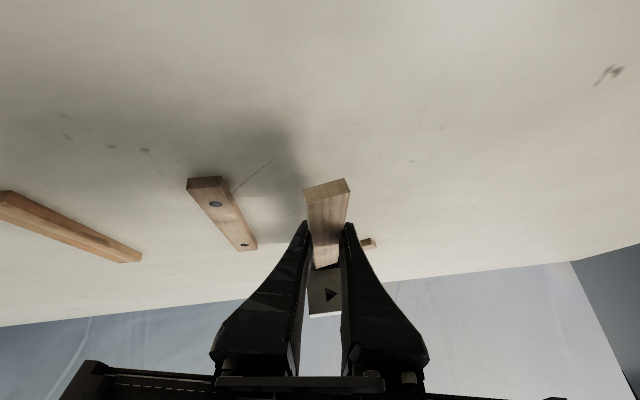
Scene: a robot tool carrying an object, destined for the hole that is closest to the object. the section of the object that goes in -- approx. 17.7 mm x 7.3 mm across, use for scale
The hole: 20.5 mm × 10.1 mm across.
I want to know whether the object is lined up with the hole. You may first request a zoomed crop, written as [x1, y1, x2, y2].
[270, 220, 370, 320]
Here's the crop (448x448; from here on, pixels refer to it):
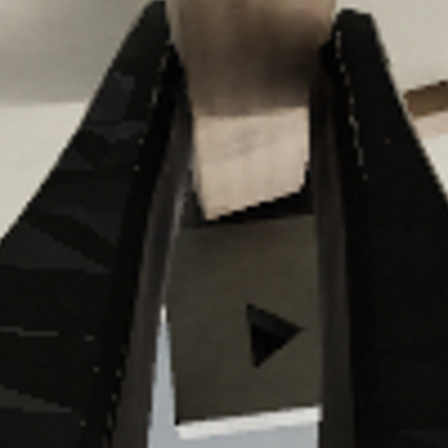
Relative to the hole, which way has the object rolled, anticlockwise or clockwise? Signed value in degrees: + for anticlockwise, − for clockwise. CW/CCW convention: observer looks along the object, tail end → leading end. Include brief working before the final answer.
Across its leading end, its midline runs from [199, 201] to [295, 169]
Matched to the hole, that would run from [197, 191] to [297, 179]
So it's rolled about 11° anticlockwise
Answer: 11
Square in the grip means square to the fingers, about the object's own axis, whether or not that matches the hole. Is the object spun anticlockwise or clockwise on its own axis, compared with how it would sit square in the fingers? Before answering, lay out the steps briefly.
Across its leading end, its midline runs from [199, 201] to [295, 169]
Square in the fingers, that would run from [197, 182] to [298, 188]
So it's rolled about 22° anticlockwise
Answer: anticlockwise
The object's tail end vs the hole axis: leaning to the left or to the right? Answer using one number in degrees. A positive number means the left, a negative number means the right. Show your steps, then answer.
Leading end at [247, 185]
50 mm back along its center line: [249, 91]
If it were straight, that would be at [256, 90]
The difference has a component of 6.7 px to the left
At about 7.45 px/mm, that's 6.7 / 7.45 = 0.9 mm
Its tail end leans asin(0.9 / 50) = 1° that way, so its leading end points to the right
Answer: 1
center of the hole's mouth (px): [249, 186]
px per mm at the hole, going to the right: 5.7
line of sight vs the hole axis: 14 degrees
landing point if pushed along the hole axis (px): [247, 186]
